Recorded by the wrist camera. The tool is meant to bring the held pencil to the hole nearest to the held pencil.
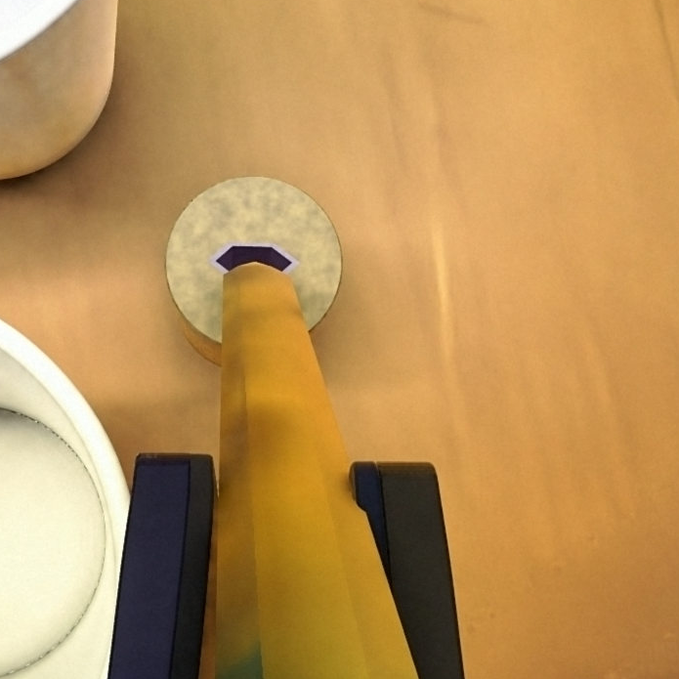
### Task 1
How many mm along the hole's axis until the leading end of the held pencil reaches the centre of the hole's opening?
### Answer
Can't tell exactly when looking along the axis: roughly 0 to 13 mm. A side view would settle it.

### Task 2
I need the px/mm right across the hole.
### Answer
5.1

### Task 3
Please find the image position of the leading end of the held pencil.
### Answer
(254, 262)

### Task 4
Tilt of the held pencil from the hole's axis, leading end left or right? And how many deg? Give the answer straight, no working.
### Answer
0°

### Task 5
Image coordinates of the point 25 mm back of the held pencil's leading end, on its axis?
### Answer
(258, 284)

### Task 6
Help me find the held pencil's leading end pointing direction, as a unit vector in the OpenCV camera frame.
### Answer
[-0.02, -0.18, 0.98]

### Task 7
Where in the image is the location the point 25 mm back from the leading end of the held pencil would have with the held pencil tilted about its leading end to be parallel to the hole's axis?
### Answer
(259, 238)

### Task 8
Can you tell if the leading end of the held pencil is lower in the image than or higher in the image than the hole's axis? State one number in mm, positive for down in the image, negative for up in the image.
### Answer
+0.2

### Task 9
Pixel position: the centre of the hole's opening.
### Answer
(253, 262)

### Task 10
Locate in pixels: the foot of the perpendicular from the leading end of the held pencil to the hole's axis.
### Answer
(253, 261)

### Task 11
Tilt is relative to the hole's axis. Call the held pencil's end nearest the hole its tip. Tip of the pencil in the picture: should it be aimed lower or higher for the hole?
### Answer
lower

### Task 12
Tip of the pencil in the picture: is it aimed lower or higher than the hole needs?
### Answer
higher

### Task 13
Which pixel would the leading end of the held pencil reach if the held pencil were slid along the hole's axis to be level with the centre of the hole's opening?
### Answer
(254, 263)
